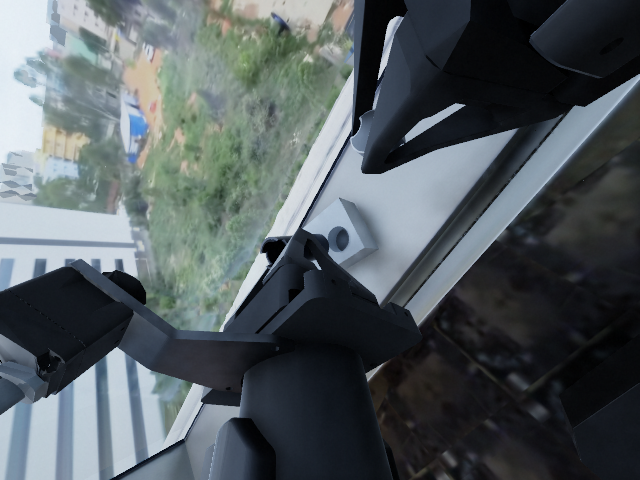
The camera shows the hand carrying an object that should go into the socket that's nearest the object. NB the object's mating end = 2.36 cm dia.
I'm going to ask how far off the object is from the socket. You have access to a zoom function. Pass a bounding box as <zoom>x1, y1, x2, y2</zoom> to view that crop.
<zoom>260, 180, 420, 340</zoom>
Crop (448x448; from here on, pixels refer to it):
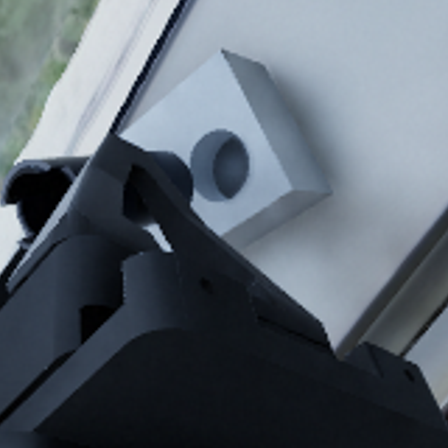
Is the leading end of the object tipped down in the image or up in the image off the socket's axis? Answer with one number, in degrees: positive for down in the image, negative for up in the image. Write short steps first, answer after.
Leading end at [164, 185]
50 mm back along its center line: [61, 201]
If it were straight, that would be at [46, 177]
The difference has a component of 22.0 px down in the image
At about 3.74 px/mm, that's 22.0 / 3.74 = 5.9 mm
Its tail end leans asin(5.9 / 50) = 7° that way, so its leading end points up in the image
So: -7
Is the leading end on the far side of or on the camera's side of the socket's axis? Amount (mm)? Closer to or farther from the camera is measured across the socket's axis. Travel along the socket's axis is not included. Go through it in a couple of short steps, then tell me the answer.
Leading end at [164, 185], socket at [218, 165]
Gap along the axis ≈ 13.9 mm
Pushed straight in, it lands at [189, 187]
Its miss has a component of 26.3 px away from the camera
Scale that way ≈ 2.36 px/mm
Offset = 26.3 / 2.36 = 11.1 mm
So: 11.1 mm to the far side
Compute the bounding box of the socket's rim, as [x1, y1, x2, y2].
[189, 129, 249, 202]
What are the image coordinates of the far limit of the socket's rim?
[189, 163]
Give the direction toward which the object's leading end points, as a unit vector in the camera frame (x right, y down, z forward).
[0.54, -0.06, 0.84]
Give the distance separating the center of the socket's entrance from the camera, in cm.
21.3 cm
